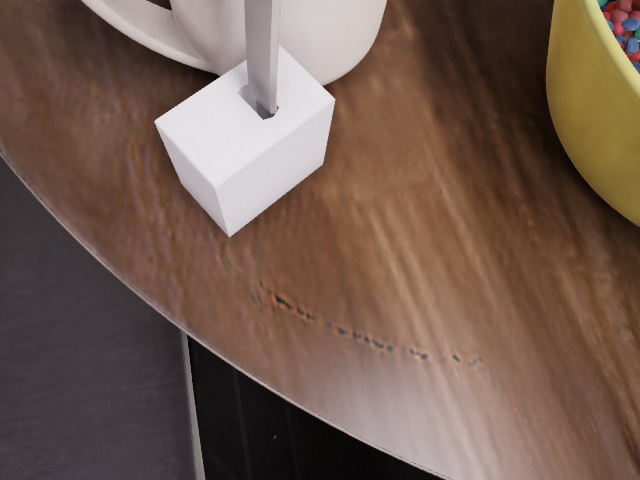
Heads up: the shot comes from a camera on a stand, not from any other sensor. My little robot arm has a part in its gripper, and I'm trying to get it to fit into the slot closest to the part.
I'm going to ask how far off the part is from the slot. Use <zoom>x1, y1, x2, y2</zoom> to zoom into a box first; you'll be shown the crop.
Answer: <zoom>150, 0, 340, 190</zoom>
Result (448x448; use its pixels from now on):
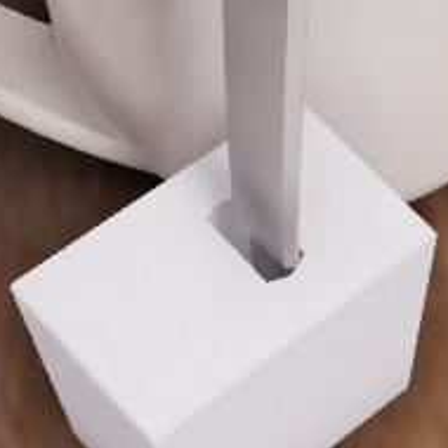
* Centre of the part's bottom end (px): [267, 241]
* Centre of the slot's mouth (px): [256, 237]
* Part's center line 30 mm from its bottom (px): [272, 31]
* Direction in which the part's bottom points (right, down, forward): [-0.12, 0.36, 0.92]
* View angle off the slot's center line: 35 degrees
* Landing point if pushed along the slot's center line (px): [268, 254]
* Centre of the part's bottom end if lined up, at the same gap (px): [255, 223]
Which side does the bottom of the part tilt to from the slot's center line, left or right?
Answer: Left
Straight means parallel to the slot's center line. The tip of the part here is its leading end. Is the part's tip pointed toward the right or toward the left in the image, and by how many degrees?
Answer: Toward the left, 3°
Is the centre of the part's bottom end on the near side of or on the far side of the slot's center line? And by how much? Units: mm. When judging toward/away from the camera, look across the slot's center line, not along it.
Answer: Near side, 2 mm
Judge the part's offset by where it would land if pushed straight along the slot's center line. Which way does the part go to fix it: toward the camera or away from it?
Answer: Away from the camera, 2 mm.
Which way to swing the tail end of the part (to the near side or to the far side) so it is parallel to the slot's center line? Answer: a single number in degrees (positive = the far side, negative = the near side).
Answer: -3
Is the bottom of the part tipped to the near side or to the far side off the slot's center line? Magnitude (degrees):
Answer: Near side, 3 degrees
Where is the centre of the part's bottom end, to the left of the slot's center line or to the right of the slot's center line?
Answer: Right
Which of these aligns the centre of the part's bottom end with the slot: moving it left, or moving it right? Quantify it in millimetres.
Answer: Left, 1 mm
